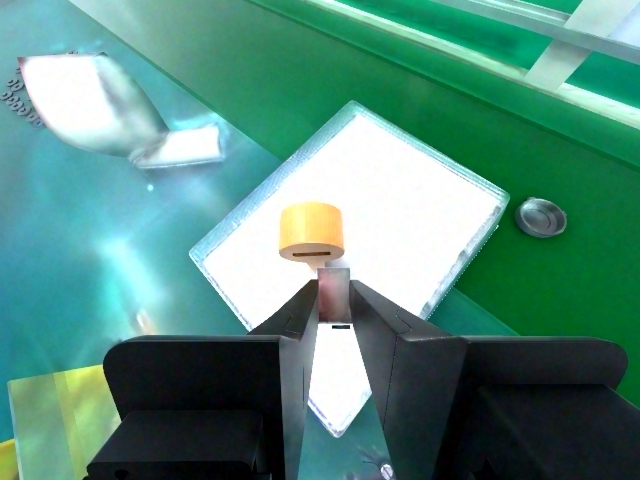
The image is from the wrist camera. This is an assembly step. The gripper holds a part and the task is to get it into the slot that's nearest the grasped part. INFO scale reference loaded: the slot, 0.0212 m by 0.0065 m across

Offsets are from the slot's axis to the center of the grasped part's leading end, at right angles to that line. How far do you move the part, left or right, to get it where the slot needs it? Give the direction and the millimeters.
11 mm left

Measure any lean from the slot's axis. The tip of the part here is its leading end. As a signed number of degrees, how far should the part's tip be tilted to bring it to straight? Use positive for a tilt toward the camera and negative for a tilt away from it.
+3°

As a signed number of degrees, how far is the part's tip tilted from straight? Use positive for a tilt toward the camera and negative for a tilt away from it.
-3°

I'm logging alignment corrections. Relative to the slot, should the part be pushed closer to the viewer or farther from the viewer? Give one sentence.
It should be pushed closer to the viewer.

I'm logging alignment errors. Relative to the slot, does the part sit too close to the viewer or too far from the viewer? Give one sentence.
It sits too far from the viewer.
